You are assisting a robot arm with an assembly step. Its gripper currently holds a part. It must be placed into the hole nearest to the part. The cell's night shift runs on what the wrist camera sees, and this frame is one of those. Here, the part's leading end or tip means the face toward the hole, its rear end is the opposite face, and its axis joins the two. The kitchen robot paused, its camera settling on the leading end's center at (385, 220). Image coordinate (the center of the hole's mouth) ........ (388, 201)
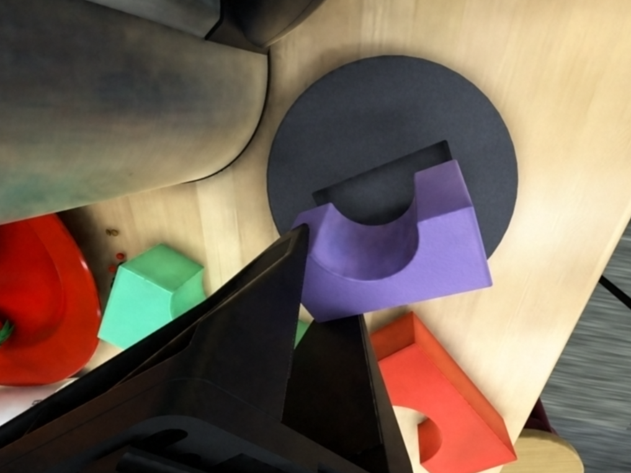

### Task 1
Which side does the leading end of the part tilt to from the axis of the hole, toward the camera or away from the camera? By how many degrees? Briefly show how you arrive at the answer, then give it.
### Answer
If it were straight, the part would be seen about 20° from end-on
It's seen about 33° from end-on
Its rear end leans 33 - 20 = 13° away from the camera, so its leading end points toward the camera
Answer: toward, 13°
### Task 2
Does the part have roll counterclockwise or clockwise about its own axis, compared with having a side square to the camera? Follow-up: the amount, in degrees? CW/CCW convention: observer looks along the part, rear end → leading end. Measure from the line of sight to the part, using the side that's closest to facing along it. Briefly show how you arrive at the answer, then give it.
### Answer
Across its leading end, its midline runs from (316, 241) to (466, 196)
Square to the camera, that would run from (306, 213) to (465, 228)
So it's rolled about 27° counterclockwise
Answer: counterclockwise, 27°
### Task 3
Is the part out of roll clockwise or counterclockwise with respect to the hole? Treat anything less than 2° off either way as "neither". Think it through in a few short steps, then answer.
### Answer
Across its leading end, its midline runs from (316, 241) to (466, 196)
Matched to the hole, that would run from (316, 241) to (466, 196)
So it's rolled about 0°
Answer: neither
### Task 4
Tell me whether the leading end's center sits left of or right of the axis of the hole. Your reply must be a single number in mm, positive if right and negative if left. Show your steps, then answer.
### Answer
Leading end at (385, 220), hole at (388, 201)
Gap along the axis ≈ 32.4 mm
Pushed straight in, it lands at (387, 201)
Its miss has a component of 1.0 px left
Scale that way ≈ 1.76 px/mm
Offset = 1.0 / 1.76 = 0.6 mm
Answer: -0.6
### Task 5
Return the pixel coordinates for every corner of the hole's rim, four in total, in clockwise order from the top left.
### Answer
(310, 193), (446, 138), (467, 210), (340, 253)
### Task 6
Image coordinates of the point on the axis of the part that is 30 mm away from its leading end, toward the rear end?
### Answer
(381, 263)
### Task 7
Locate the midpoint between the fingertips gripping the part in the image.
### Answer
(322, 263)
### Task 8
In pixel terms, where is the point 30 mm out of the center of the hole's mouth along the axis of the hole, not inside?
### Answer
(386, 219)
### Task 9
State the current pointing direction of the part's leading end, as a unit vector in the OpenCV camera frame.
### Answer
[0.08, -0.62, 0.78]
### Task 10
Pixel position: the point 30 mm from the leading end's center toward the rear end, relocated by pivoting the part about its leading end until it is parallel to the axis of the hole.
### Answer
(382, 247)
